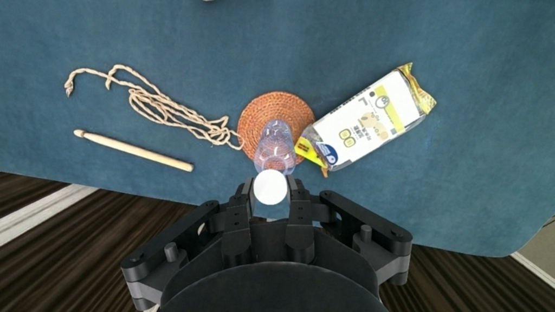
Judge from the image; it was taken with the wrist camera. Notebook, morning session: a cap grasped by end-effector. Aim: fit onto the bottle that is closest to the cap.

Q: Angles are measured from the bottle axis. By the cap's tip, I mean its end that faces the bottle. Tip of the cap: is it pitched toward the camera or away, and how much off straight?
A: Away, 16°
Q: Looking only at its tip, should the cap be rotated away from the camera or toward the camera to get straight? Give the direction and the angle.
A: Toward the camera, 16°
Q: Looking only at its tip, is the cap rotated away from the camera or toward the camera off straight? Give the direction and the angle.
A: Away from the camera, 16°
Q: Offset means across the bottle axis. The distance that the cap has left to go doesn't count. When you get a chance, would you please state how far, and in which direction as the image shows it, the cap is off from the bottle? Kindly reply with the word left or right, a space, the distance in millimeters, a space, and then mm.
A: left 2.6 mm
